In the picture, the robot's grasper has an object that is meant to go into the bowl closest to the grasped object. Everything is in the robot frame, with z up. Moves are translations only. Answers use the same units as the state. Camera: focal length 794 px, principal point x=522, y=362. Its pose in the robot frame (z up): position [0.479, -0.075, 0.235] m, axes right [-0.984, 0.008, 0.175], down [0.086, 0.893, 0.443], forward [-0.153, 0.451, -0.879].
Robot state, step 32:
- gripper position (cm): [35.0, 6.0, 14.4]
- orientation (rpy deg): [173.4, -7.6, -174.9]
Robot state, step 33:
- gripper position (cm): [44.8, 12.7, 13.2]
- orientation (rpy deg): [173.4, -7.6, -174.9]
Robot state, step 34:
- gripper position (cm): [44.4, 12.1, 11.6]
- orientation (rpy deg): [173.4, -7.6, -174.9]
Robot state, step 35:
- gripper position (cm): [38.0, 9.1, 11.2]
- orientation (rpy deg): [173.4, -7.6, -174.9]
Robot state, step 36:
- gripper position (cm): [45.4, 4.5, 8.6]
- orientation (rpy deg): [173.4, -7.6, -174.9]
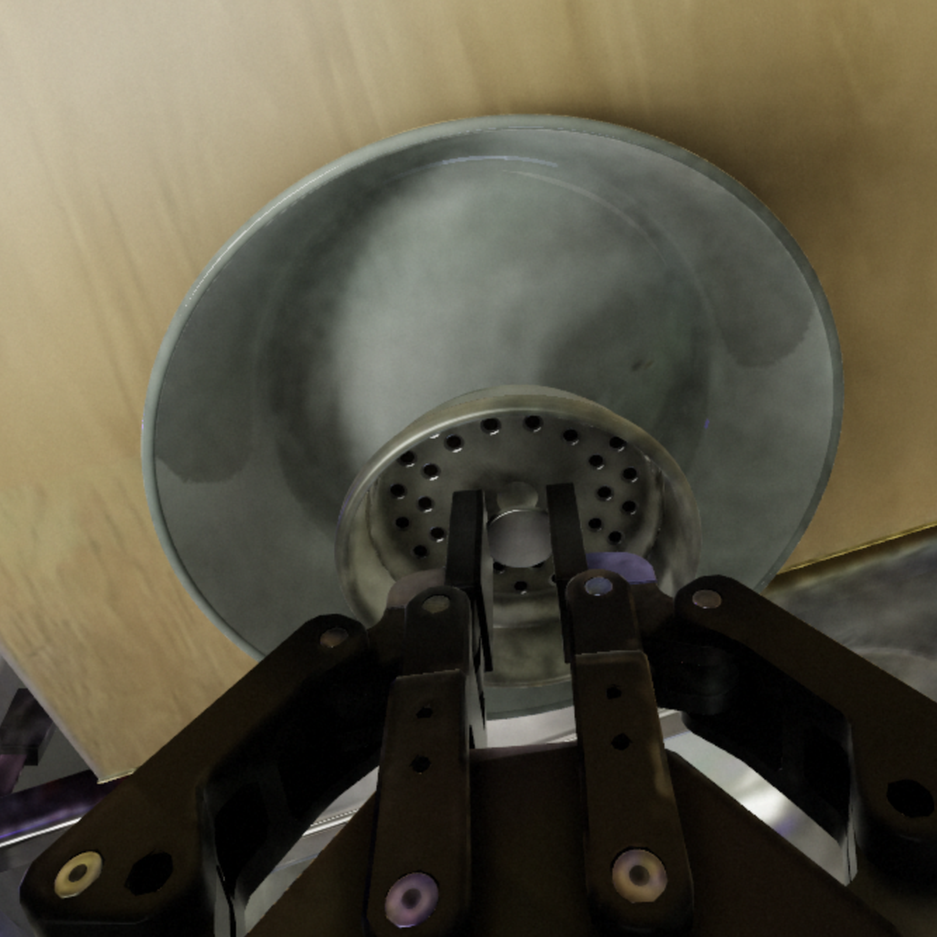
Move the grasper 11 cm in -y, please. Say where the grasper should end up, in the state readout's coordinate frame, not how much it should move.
[45.4, -6.5, 8.6]
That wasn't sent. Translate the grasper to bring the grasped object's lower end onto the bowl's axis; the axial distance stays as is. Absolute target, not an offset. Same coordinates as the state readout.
[45.2, 4.4, 8.6]
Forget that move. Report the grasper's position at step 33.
[44.8, 12.7, 13.2]
